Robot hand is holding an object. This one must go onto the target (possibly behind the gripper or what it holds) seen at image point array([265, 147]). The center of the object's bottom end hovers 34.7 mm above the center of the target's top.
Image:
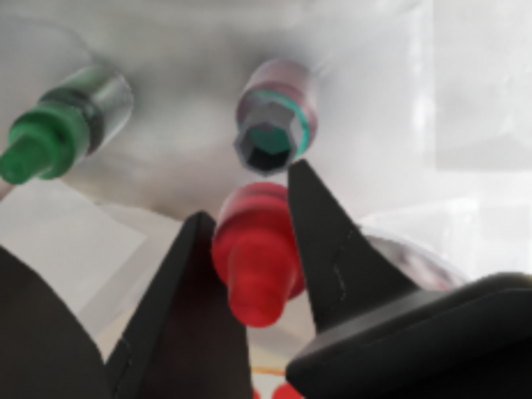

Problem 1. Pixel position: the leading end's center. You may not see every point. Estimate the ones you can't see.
(269, 225)
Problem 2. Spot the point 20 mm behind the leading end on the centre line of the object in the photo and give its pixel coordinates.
(258, 271)
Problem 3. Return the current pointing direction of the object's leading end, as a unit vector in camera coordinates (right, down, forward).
[0.10, -0.36, 0.93]
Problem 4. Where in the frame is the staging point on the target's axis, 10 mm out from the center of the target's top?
(259, 161)
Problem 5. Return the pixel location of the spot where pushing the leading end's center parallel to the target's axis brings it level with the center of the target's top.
(289, 165)
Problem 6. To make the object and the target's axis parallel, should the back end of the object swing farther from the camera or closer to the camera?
farther
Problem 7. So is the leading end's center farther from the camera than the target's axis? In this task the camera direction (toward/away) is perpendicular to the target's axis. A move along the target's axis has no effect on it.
yes
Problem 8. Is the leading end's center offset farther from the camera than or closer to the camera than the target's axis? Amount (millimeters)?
2.1 mm farther
